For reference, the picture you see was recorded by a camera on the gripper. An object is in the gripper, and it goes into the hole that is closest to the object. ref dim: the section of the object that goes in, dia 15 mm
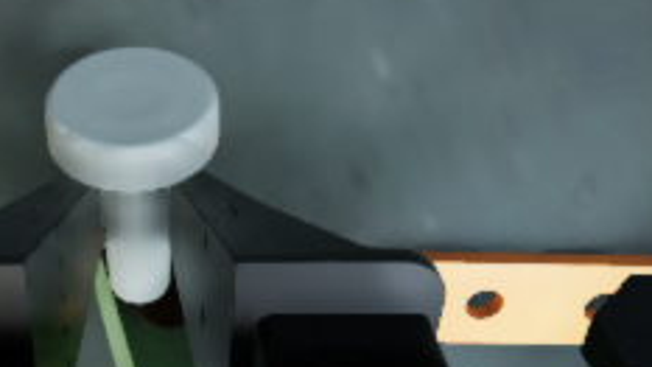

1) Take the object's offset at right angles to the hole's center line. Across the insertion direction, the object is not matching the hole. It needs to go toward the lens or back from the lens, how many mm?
Toward the lens, 1.5 mm.
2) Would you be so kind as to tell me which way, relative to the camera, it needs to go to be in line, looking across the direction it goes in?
Toward the camera
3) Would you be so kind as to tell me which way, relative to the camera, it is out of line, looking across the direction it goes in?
Away from the camera
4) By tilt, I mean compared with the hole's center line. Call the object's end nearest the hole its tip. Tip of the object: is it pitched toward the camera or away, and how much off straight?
Toward, 3°
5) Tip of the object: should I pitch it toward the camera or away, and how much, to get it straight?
Away, 3°
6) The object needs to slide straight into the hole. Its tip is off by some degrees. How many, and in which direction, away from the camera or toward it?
3 degrees, toward the camera.
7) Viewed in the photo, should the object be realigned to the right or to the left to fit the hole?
Right
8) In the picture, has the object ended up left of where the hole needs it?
Yes
